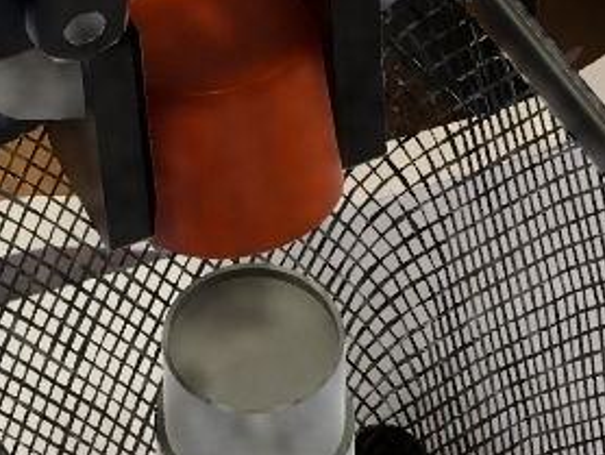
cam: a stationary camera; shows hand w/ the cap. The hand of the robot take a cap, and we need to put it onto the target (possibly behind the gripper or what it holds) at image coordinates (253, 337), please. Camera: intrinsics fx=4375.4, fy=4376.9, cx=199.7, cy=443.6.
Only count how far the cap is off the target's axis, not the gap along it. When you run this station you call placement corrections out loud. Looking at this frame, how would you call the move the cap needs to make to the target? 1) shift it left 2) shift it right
2

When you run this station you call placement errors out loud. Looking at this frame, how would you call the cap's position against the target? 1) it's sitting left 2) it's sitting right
1

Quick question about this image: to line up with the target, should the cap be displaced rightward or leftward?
It should be displaced rightward.

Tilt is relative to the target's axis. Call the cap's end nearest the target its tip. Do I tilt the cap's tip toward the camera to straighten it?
No.

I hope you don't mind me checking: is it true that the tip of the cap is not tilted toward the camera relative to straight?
No

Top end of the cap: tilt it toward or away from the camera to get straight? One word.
toward

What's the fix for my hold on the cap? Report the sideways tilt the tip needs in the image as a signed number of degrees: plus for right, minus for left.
-7.2°

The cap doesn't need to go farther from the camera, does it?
No, it doesn't.

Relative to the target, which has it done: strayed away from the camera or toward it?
away

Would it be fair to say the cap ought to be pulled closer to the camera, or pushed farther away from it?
pulled
